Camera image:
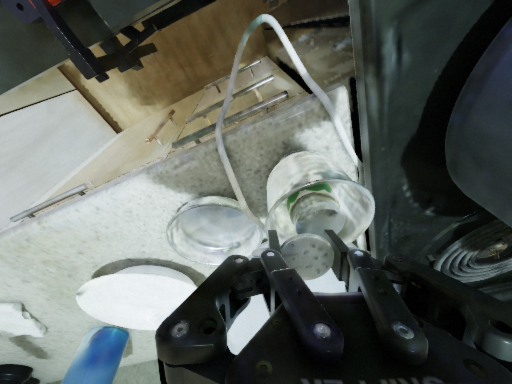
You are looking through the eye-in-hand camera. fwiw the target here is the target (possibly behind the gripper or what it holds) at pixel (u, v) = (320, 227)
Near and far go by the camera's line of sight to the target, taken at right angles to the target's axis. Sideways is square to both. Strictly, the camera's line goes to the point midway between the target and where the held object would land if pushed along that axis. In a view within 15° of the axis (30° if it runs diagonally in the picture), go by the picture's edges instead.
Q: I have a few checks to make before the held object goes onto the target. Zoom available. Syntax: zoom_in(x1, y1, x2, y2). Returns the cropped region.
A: zoom_in(230, 160, 420, 350)
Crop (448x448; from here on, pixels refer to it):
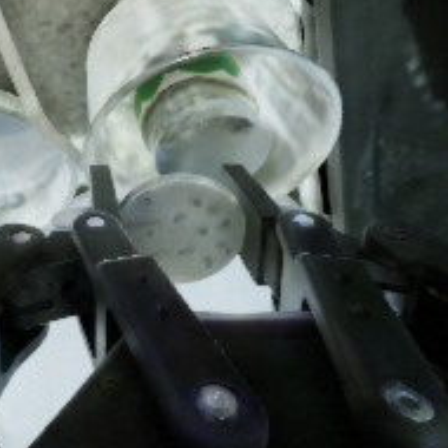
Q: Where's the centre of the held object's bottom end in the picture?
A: (176,225)
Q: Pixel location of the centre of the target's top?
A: (213,158)
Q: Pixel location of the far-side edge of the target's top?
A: (223,191)
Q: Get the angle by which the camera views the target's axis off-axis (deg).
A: 52
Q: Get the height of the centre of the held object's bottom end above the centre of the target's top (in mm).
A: 28
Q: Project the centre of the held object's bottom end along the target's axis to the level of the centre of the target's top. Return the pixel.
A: (156,155)
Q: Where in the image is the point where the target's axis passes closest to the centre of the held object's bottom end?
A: (241,227)
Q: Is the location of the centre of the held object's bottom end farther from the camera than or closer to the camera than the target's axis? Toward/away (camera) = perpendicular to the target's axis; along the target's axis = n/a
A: closer
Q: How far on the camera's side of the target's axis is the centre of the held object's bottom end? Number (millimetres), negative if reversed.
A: 11
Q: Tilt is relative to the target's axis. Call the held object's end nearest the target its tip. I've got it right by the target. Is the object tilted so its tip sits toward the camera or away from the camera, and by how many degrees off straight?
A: Tip away from the camera, 16°
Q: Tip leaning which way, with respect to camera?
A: Away from the camera.
